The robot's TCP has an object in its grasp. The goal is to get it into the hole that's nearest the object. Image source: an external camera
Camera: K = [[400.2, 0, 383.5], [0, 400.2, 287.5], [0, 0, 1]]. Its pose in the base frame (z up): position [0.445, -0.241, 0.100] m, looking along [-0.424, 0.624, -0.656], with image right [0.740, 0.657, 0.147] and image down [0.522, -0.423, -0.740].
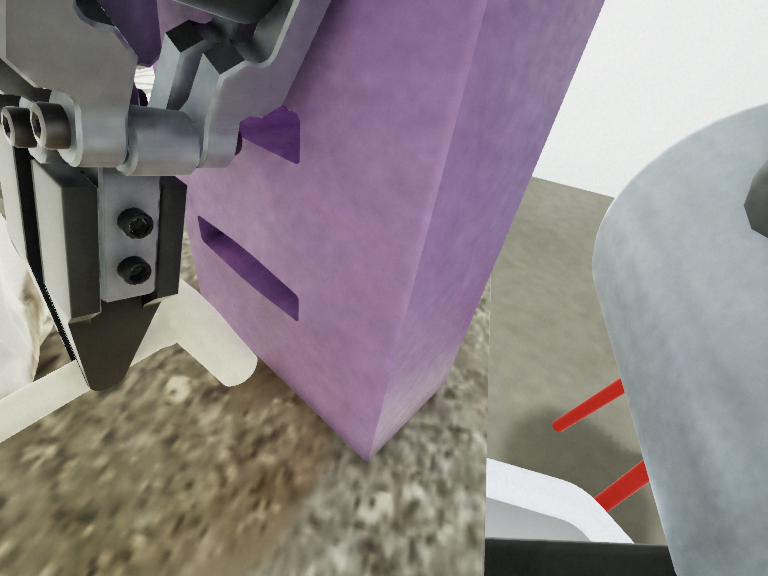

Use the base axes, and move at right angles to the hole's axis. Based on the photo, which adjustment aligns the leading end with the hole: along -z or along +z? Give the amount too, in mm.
+z, 3 mm
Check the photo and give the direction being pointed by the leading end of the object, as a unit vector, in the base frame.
[-0.01, 1.00, 0.08]
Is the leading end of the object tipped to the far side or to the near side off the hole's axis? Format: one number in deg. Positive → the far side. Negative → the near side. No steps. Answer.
-3
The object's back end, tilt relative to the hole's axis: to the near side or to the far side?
Far side
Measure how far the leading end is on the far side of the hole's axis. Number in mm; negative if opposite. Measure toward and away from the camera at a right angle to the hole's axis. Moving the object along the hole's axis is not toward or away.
-2
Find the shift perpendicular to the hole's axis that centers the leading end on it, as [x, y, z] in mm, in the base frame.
[-5.6, 0.0, 3.1]
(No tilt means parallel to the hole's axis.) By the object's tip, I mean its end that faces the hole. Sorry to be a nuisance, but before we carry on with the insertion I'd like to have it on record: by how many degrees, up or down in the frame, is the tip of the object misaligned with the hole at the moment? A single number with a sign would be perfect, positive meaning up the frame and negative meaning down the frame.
+4°
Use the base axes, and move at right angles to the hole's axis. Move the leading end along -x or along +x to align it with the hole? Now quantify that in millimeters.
-x, 6 mm
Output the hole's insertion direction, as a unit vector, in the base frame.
[0.00, 1.00, 0.00]
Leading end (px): (208, 303)
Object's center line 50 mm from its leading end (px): (10, 413)
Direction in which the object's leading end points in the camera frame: [0.66, -0.49, 0.57]
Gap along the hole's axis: 17 mm
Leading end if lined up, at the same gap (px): (196, 286)
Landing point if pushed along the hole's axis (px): (255, 280)
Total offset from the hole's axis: 6 mm
